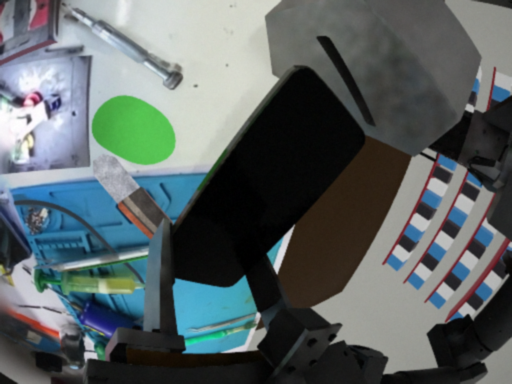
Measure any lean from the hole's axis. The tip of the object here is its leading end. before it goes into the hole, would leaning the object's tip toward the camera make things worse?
yes

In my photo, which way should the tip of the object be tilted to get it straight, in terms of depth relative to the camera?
Away from the camera

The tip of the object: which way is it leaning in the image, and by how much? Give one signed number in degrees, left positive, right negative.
-2.1°

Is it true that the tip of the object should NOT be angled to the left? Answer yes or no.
no
